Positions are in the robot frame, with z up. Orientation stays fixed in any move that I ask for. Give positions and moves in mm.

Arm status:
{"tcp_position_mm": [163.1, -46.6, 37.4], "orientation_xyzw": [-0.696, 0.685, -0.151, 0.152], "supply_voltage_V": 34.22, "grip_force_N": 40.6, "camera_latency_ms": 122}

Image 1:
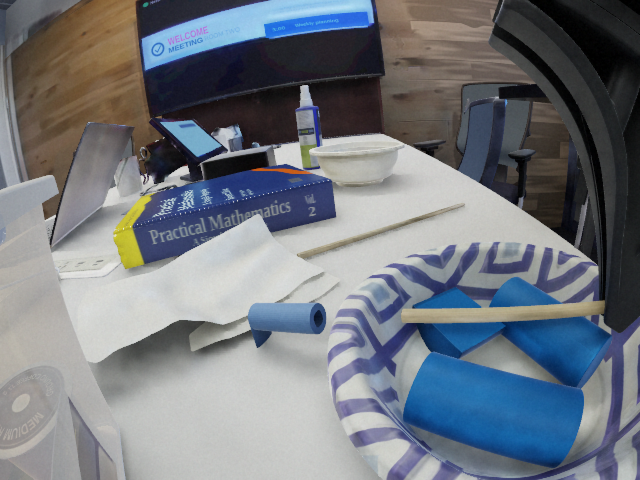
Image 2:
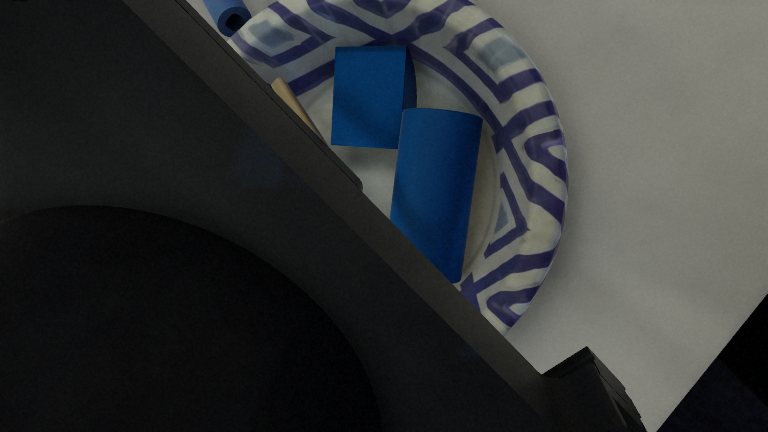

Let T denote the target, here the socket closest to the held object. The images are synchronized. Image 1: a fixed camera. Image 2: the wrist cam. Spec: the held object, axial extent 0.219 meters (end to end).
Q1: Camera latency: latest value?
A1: 122 ms
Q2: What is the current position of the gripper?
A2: [163.1, -46.6, 37.4]
